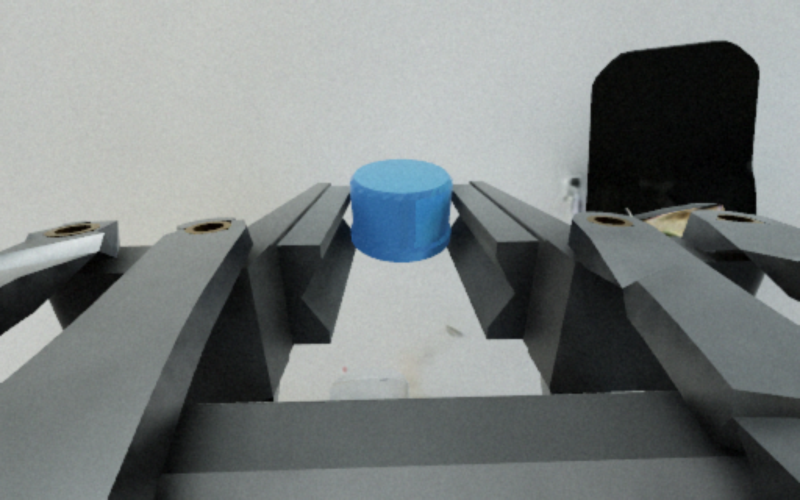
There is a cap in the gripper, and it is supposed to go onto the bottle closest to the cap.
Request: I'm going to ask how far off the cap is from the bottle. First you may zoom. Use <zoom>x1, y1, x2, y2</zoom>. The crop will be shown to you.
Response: <zoom>210, 110, 550, 450</zoom>
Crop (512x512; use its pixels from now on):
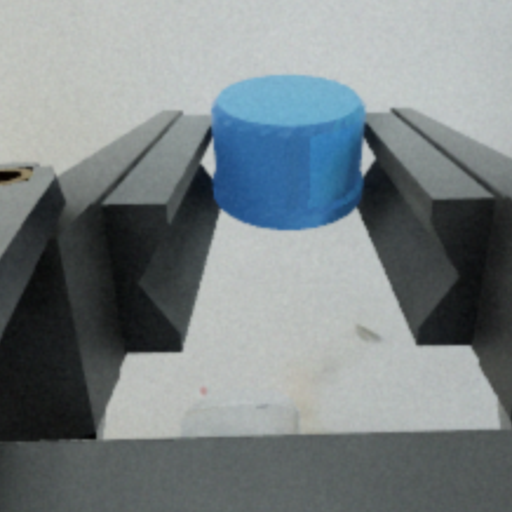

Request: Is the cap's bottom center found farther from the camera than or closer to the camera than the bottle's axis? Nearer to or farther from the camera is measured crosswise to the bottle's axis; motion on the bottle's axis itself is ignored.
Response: farther

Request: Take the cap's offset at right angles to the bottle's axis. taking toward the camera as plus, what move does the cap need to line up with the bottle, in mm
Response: +6.1 mm

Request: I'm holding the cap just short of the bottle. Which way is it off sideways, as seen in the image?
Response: Right.

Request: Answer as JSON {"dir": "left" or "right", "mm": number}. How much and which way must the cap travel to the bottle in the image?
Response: {"dir": "left", "mm": 12.8}

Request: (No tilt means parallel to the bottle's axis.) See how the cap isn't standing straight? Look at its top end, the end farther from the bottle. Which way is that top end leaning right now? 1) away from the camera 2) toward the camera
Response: 2

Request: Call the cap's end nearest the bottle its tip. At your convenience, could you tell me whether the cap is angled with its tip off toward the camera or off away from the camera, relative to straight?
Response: Away

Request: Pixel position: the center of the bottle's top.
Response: (240, 416)

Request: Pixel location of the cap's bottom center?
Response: (287, 187)

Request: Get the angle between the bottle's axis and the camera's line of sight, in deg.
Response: 61°

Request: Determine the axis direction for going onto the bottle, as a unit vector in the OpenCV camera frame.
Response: [0.04, 0.99, 0.12]

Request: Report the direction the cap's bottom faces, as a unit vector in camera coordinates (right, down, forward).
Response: [0.00, 0.83, 0.55]

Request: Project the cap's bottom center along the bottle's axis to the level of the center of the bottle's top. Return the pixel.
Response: (296, 398)
